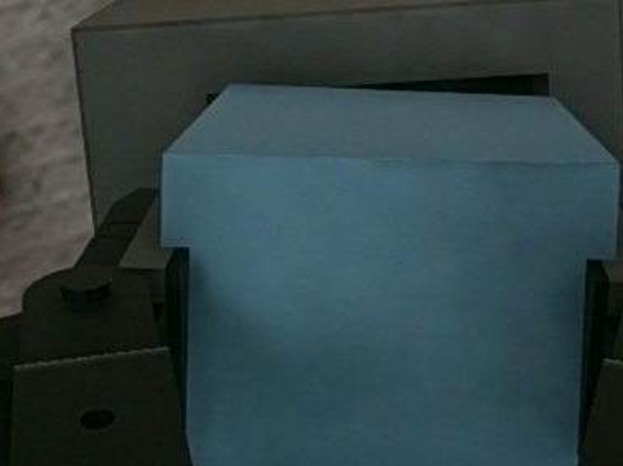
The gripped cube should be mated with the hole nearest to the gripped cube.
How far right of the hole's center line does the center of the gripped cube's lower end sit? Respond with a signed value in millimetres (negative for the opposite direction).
-0.3
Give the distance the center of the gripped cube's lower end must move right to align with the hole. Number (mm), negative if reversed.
0.3
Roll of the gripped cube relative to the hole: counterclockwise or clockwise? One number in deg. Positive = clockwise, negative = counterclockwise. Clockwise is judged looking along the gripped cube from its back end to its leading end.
5.9
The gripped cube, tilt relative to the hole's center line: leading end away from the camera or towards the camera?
away
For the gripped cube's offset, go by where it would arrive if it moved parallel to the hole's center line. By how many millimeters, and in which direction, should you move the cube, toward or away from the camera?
1.3 mm away from the camera
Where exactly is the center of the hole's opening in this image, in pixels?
(389, 247)
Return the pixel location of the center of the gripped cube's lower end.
(387, 250)
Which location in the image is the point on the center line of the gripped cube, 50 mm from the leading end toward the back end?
(384, 376)
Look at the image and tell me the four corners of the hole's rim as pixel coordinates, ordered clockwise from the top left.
(205, 94), (548, 70), (563, 392), (237, 416)
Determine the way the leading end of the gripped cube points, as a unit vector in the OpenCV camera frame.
[-0.02, -0.08, 1.00]
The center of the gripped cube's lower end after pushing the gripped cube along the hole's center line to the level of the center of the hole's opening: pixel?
(387, 239)
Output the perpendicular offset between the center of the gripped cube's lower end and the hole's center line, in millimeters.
1.3 mm
